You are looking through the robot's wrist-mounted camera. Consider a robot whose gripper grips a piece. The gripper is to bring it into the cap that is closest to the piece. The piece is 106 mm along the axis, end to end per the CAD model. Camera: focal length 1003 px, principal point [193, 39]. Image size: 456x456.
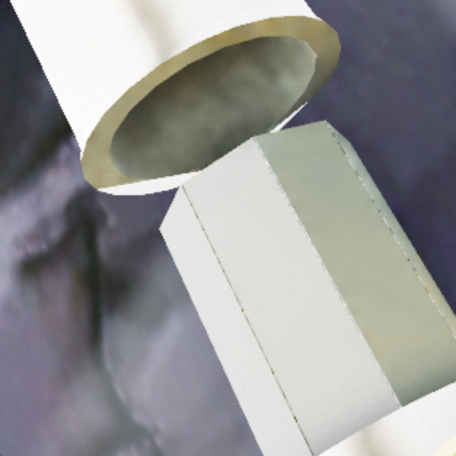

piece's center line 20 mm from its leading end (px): [377, 411]
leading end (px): [255, 183]
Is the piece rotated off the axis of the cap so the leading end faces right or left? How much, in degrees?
right, 1.5 deg
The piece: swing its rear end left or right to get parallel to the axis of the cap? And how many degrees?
right, 1.5 deg
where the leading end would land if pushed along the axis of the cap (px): [225, 130]
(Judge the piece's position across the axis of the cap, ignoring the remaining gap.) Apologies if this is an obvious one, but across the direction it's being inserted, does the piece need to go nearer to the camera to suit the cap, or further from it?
nearer
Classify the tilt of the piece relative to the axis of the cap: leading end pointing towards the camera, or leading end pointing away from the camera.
away
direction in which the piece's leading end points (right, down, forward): [-0.41, -0.74, 0.53]
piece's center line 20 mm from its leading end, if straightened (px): [385, 410]
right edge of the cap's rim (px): [315, 53]
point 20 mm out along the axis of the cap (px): [341, 331]
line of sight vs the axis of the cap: 65.3 deg
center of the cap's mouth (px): [215, 111]
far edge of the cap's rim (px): [237, 149]
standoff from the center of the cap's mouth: 5 mm
